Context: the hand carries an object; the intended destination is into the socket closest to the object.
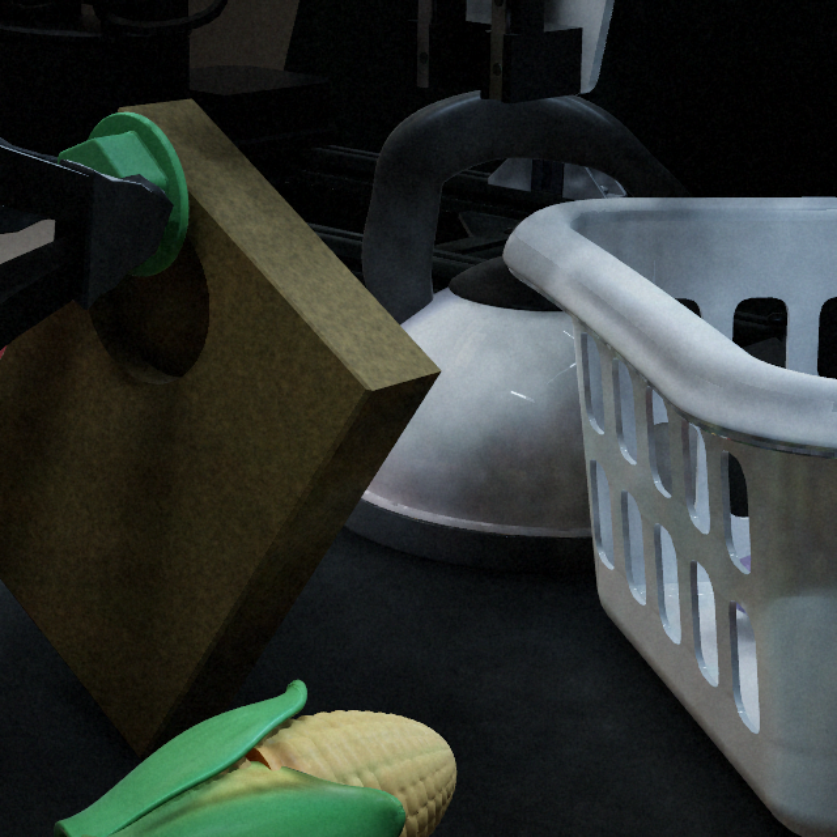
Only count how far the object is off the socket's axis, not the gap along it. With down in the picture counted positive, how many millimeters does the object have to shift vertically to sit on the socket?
21 mm
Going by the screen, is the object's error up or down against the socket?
The error is up on the screen.
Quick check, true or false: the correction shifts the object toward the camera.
False
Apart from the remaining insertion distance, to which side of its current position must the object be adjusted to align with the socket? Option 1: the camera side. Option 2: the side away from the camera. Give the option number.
2
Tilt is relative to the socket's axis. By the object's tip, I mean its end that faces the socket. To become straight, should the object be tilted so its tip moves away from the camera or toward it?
It should be tilted so its tip moves away from the camera.
